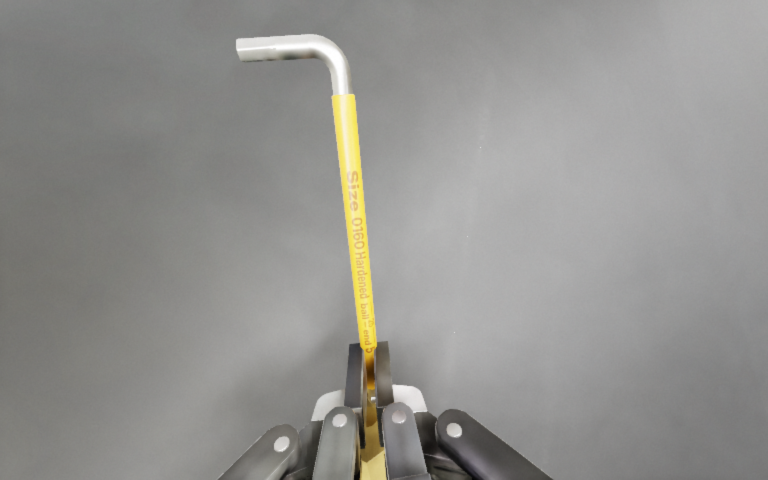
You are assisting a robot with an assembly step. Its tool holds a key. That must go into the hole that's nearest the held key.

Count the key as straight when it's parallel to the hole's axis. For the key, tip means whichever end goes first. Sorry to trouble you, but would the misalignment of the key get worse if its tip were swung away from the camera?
Yes

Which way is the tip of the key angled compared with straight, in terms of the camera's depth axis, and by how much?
Away from the camera, 1.7°

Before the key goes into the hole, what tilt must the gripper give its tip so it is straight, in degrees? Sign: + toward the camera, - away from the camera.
+1.7°

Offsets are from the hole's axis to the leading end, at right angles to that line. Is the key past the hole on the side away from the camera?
Yes

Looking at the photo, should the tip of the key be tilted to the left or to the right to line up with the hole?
To the right.

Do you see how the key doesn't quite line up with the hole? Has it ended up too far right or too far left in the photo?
It's ended up too far right.

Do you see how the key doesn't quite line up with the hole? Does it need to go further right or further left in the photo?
It needs to go further left.

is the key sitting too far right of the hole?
yes
